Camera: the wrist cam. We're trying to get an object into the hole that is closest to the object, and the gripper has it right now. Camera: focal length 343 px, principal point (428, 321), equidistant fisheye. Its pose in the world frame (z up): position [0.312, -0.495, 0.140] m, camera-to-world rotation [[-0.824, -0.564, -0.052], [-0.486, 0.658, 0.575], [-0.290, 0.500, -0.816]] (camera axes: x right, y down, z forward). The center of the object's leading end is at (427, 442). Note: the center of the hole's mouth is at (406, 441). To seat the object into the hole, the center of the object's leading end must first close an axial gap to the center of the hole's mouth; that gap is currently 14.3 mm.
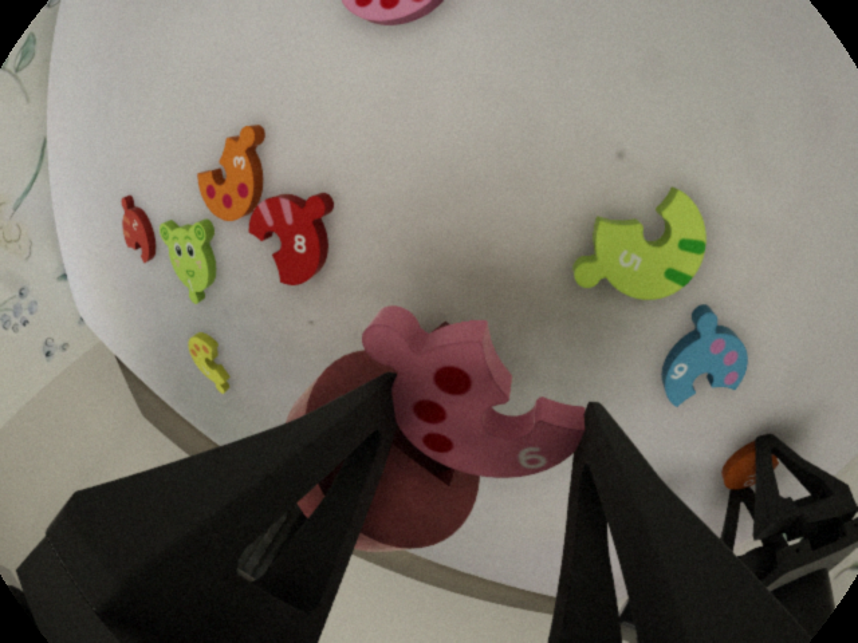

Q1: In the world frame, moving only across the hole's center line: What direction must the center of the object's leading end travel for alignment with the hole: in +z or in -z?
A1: -z
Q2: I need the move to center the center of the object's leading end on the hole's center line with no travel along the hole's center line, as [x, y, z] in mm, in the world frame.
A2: [-0.3, 0.1, -6.6]
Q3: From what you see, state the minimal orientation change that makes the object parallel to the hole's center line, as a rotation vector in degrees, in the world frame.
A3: [1, 0, 0]
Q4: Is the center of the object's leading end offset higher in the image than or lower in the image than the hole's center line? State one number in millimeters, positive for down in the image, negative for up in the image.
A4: 3.2
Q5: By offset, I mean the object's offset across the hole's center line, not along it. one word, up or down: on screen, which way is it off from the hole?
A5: down
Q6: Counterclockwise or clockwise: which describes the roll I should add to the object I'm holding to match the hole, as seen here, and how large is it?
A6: Clockwise, 2°.
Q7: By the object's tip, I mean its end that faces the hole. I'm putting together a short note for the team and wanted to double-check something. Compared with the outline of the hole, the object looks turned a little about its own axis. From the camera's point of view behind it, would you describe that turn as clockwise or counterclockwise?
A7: Counterclockwise
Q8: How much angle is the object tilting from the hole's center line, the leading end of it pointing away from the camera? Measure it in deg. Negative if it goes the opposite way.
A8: 0
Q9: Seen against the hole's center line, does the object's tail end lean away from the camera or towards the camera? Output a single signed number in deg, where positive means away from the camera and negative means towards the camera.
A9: 0
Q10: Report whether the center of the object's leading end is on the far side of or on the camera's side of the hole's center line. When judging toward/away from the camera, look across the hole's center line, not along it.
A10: Camera's side
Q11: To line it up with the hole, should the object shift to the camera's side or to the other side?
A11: the other side
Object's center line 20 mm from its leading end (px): (476, 418)
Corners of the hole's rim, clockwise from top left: (361, 391), (455, 467), (449, 486), (349, 409)
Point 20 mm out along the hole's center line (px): (446, 420)
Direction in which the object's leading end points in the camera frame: [-0.63, 0.53, 0.56]
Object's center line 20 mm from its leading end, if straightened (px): (476, 417)
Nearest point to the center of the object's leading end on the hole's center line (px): (434, 427)
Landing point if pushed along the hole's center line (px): (399, 455)
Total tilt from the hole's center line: 1°
